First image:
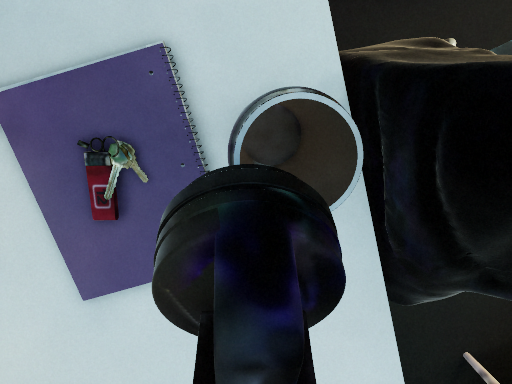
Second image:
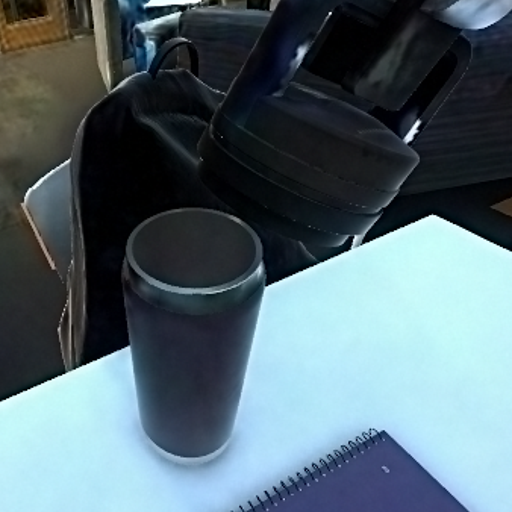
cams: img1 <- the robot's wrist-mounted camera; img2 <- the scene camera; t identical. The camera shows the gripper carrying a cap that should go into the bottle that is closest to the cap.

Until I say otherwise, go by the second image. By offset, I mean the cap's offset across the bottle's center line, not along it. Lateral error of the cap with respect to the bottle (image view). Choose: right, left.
Right
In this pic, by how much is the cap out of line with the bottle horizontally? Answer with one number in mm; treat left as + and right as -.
-34.4 mm
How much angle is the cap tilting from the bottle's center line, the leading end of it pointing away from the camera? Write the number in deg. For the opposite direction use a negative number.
-12
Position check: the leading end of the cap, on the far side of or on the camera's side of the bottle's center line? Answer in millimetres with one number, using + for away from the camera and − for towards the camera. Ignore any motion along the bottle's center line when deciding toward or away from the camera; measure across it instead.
-19.2
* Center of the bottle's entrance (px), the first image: (299, 160)
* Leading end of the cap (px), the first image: (247, 225)
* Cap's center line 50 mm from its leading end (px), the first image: (251, 326)
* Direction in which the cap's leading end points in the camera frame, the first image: [-0.05, -0.63, 0.77]
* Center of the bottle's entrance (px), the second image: (192, 245)
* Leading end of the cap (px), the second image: (269, 197)
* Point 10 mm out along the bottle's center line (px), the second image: (192, 231)
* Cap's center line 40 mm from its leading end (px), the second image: (327, 107)
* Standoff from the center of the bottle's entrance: 46.6 mm
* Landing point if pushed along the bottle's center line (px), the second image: (254, 274)
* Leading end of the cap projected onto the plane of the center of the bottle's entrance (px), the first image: (245, 199)
